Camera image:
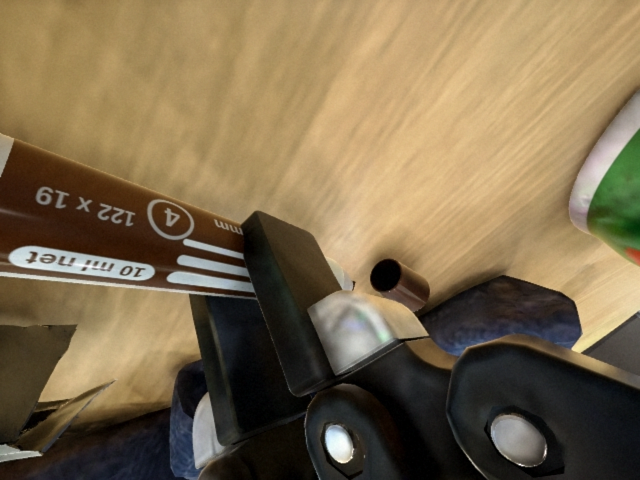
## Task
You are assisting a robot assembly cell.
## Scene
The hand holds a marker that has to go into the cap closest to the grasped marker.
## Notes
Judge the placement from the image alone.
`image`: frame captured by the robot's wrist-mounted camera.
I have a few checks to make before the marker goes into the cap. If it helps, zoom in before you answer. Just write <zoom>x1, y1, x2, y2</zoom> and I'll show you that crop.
<zoom>310, 240, 420, 350</zoom>
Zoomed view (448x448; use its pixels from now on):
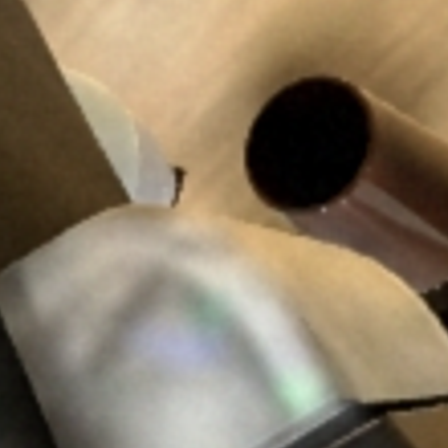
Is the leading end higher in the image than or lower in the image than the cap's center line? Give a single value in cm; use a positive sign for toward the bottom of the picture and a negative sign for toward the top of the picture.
1.1
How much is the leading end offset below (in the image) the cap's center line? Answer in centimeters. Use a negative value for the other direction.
1.1
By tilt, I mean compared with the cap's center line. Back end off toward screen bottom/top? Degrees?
Toward screen bottom, 7°
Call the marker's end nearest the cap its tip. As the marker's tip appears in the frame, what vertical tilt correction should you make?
Tip tilted down
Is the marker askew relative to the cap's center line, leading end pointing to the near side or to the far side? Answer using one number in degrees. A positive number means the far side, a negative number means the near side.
12
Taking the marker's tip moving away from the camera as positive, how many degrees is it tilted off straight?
12°
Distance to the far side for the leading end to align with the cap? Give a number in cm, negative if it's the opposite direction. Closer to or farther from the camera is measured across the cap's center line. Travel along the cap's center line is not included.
-0.3
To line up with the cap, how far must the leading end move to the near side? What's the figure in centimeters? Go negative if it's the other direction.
0.3
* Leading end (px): (179, 189)
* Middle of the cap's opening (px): (306, 143)
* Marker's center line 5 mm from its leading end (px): (154, 183)
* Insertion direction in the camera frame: [0.66, 0.43, 0.62]
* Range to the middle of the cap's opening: 12.0 cm
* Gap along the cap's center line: 1.0 cm
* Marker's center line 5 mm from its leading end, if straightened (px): (149, 172)
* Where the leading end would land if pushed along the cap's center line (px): (236, 220)
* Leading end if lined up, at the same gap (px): (253, 106)
